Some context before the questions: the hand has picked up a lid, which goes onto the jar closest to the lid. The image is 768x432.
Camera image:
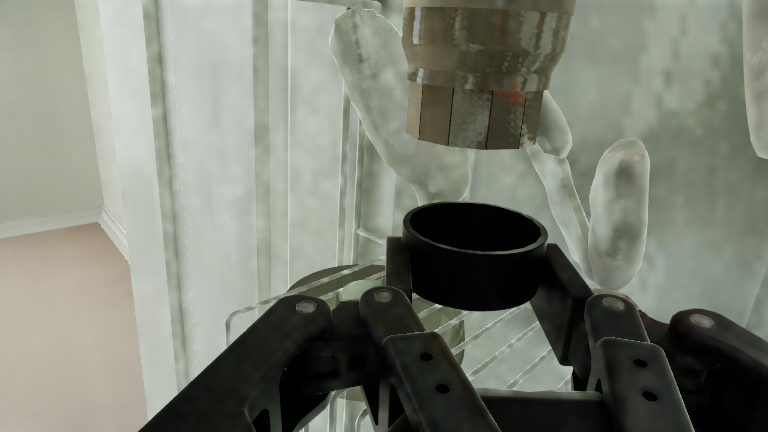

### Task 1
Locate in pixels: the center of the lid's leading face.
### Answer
[474, 224]
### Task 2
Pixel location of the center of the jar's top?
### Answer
[470, 136]
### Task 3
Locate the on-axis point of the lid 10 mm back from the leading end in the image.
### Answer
[470, 253]
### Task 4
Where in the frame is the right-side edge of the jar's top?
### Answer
[536, 142]
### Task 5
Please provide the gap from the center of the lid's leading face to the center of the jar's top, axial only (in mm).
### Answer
26.4
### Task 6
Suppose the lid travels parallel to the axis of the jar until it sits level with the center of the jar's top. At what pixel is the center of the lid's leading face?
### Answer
[484, 140]
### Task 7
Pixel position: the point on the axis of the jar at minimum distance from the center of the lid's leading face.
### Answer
[460, 216]
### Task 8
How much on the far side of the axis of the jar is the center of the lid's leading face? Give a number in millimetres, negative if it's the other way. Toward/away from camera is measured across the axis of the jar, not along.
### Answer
-5.3
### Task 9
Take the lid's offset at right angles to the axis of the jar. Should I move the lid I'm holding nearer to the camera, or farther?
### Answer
I should move it farther.
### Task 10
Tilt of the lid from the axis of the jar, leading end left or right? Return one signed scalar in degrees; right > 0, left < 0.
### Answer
-1
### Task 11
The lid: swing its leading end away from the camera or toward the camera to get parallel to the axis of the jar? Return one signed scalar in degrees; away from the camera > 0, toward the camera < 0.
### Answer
1
